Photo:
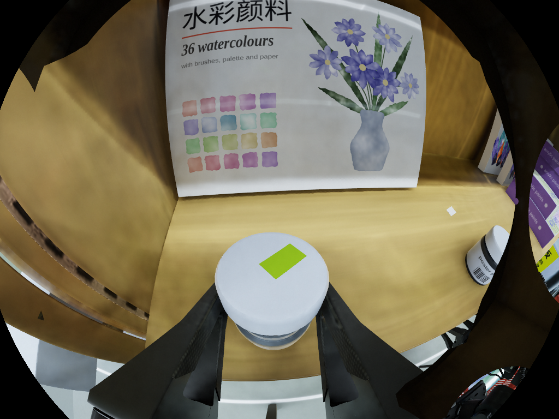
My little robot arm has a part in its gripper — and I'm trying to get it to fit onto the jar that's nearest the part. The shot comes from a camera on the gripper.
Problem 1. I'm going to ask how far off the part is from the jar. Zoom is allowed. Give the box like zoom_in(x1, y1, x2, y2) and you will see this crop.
zoom_in(210, 200, 380, 370)
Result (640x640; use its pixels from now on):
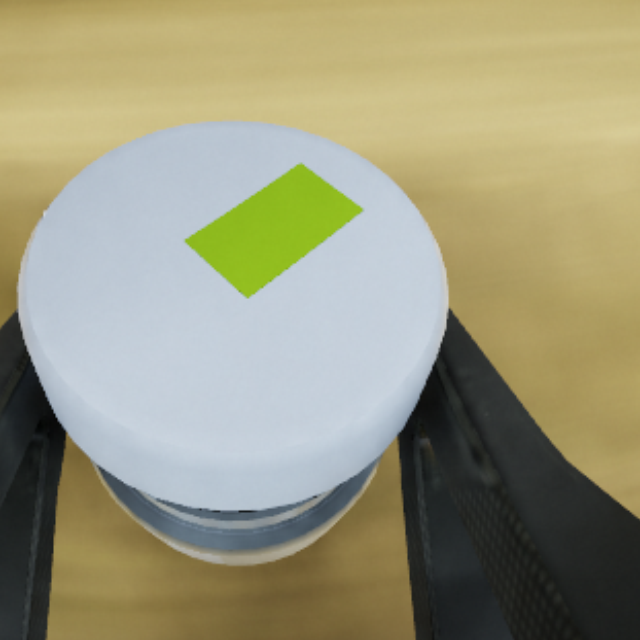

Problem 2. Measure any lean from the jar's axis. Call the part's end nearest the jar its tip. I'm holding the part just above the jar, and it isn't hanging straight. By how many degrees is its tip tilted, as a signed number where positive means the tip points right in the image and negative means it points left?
-2°

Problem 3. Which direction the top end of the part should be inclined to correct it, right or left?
It should be inclined to the left.

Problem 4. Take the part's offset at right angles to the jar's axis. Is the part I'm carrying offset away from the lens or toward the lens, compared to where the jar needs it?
It's offset away from the lens.

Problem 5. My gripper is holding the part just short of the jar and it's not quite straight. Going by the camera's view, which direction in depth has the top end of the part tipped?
Away from the camera
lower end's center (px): (232, 330)
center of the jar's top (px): (233, 377)
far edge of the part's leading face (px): (223, 188)
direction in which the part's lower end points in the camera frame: [-0.03, 0.81, 0.59]
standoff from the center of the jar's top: 17.0 mm
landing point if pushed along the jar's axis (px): (235, 372)
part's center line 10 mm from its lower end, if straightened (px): (230, 297)
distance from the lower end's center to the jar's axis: 0.8 mm
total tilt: 11 degrees
